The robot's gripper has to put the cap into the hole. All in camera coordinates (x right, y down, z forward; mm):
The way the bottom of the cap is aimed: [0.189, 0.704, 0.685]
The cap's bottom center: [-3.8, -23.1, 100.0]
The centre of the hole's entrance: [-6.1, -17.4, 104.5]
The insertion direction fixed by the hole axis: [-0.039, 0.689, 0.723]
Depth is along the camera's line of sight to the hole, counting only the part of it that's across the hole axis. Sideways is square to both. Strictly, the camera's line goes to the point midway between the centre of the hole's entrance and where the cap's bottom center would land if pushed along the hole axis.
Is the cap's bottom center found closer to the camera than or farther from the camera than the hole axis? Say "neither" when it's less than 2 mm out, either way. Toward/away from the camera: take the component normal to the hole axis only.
neither

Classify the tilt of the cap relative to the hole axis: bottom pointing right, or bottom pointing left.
Right

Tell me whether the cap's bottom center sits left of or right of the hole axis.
Right

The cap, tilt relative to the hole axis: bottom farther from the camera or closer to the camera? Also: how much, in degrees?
3° closer
